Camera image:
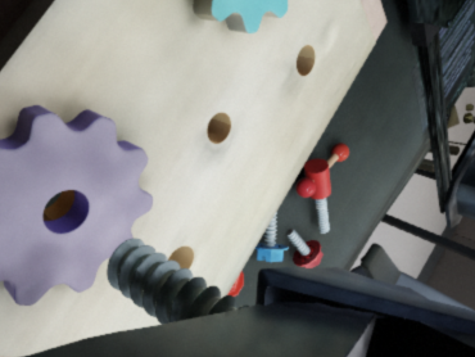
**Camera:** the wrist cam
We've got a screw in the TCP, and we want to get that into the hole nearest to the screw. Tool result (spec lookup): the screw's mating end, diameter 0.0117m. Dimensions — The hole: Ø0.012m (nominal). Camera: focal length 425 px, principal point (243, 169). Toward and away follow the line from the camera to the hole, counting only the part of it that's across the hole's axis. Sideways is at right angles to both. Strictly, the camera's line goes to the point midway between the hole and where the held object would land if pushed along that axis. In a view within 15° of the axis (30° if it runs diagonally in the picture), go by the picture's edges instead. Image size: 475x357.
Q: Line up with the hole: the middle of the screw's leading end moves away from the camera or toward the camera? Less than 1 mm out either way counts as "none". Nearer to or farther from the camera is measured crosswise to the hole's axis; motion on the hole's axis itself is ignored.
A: toward
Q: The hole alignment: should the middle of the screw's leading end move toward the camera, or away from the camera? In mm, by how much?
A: toward, 3.1 mm
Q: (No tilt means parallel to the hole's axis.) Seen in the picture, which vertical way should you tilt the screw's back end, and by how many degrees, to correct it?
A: Down, 4°
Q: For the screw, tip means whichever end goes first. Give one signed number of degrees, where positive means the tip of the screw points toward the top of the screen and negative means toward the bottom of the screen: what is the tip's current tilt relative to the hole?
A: -4
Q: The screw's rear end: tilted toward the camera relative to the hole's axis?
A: no
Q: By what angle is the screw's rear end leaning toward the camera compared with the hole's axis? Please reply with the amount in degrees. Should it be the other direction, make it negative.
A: -3
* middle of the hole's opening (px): (67, 212)
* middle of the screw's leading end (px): (124, 257)
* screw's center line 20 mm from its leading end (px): (184, 298)
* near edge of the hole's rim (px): (51, 198)
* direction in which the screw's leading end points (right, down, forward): [-0.76, -0.29, 0.58]
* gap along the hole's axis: 24.4 mm
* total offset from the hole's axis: 3.2 mm
